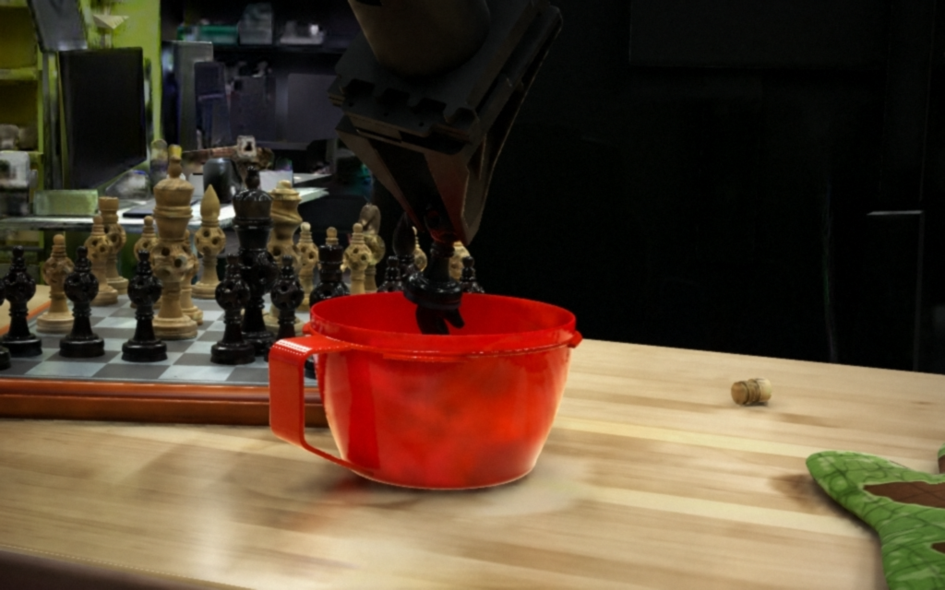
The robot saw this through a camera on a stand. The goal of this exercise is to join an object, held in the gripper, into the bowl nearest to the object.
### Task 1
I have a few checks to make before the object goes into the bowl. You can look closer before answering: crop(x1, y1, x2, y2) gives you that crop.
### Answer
crop(200, 100, 690, 590)
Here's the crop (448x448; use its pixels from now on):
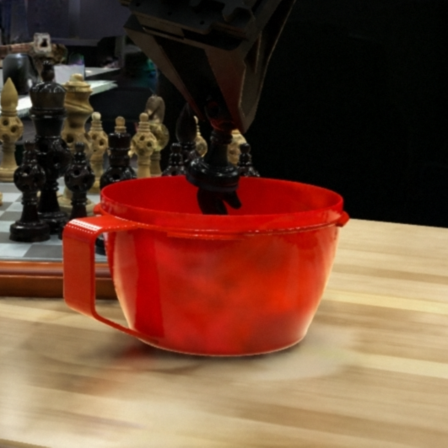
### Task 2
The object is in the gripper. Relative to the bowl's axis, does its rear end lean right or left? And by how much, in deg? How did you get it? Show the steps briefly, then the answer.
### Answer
Bottom at (212, 182)
30 mm back along its center line: (222, 133)
If it were straight, that would be at (213, 130)
The difference has a component of 8.5 px right
At about 1.77 px/mm, that's 8.5 / 1.77 = 4.8 mm
Its rear end leans asin(4.8 / 30) = 9° that way, so its bottom points left
So: right, 9°
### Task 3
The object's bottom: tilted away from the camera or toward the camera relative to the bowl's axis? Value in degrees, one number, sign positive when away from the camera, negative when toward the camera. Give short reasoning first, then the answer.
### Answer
If it were straight, the object would be seen about 81° from end-on
It's seen about 70° from end-on
Its rear end leans 81 - 70 = 11° toward the camera, so its bottom points away from the camera
So: 11
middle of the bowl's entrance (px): (222, 194)
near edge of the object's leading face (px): (210, 191)
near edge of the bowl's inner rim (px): (222, 215)
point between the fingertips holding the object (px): (226, 118)
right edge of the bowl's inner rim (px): (340, 197)
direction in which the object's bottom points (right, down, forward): [-0.20, 0.92, 0.33]
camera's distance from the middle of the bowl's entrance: 73.5 cm
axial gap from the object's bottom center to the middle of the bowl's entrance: 6.2 mm
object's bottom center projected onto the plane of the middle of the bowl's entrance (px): (211, 193)
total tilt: 14°
